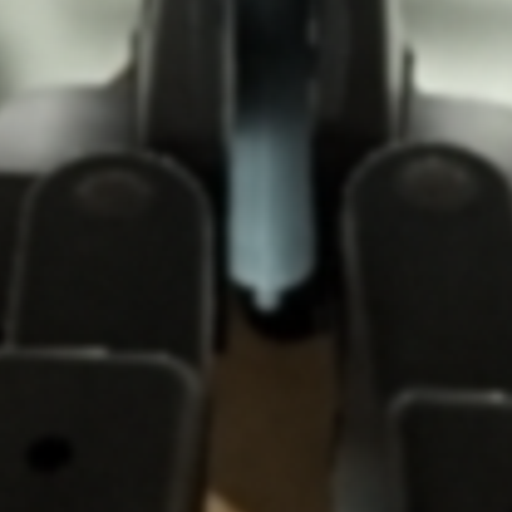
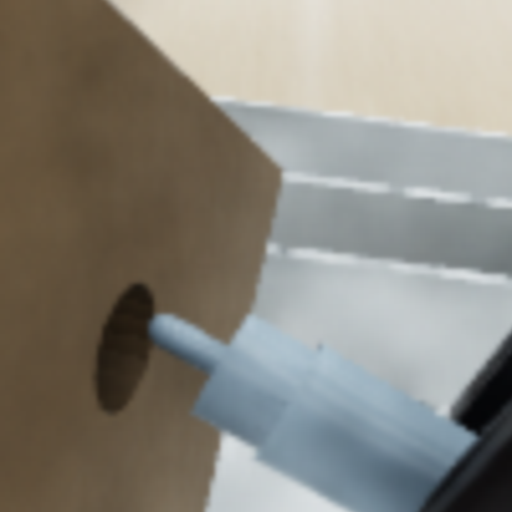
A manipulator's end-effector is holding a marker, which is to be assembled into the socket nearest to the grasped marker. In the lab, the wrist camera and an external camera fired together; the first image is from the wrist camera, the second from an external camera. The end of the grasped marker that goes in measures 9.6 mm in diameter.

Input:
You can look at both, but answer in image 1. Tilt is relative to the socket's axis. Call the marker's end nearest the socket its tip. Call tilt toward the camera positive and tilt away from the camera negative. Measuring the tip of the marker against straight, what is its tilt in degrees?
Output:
+22°
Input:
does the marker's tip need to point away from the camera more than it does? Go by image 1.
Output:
yes
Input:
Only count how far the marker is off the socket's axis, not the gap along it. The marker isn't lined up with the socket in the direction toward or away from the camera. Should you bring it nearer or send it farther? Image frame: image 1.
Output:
Farther
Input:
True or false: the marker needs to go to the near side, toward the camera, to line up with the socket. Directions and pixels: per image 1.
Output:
False
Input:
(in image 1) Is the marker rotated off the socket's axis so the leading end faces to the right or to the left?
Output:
left
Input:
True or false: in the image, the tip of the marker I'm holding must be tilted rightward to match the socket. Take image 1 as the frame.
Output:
True
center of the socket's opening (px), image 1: [288, 298]
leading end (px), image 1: [267, 306]
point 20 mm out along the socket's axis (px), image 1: [288, 208]
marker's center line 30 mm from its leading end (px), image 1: [273, 76]
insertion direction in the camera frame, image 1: [-0.01, 0.51, 0.86]
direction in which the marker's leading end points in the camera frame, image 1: [-0.04, 0.80, 0.60]
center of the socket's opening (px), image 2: [126, 348]
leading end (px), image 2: [150, 321]
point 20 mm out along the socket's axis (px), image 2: [365, 405]
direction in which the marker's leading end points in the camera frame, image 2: [-0.85, -0.51, -0.11]
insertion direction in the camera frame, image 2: [-0.97, -0.23, 0.12]
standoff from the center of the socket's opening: 1.1 mm
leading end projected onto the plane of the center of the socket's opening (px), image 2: [137, 318]
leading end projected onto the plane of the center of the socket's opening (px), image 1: [267, 310]
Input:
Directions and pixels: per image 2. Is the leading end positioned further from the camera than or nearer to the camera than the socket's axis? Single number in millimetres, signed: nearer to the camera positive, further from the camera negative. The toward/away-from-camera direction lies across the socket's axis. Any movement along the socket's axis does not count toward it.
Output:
-0.7
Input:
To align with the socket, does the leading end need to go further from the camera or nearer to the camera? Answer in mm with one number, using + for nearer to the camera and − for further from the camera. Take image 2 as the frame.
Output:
+0.7
